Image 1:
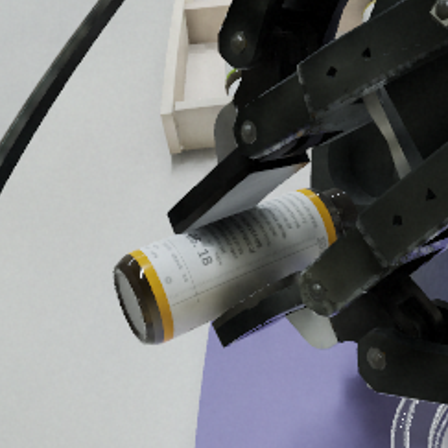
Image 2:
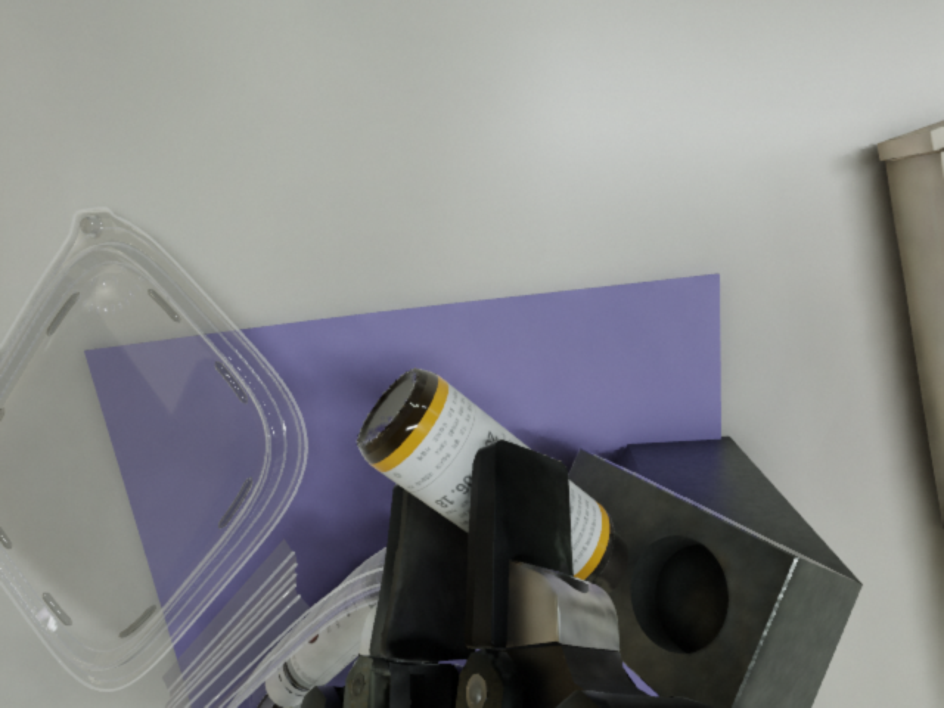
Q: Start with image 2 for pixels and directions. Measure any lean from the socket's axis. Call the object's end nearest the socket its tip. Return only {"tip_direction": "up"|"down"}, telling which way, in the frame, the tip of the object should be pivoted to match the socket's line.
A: {"tip_direction": "up"}
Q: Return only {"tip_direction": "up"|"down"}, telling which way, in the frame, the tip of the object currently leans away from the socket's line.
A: {"tip_direction": "down"}
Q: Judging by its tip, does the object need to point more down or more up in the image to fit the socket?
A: up
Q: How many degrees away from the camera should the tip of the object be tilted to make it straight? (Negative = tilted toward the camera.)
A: 6°
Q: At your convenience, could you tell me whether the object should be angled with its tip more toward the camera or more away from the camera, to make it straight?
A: Away
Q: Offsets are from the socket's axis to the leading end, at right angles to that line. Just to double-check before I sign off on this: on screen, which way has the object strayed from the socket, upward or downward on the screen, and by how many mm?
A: Upward, 1.0 mm
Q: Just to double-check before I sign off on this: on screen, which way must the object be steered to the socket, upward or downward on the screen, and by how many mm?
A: Downward, 1.0 mm
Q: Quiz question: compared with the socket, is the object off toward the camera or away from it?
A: Away from it
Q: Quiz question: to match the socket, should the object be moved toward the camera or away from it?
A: Toward it
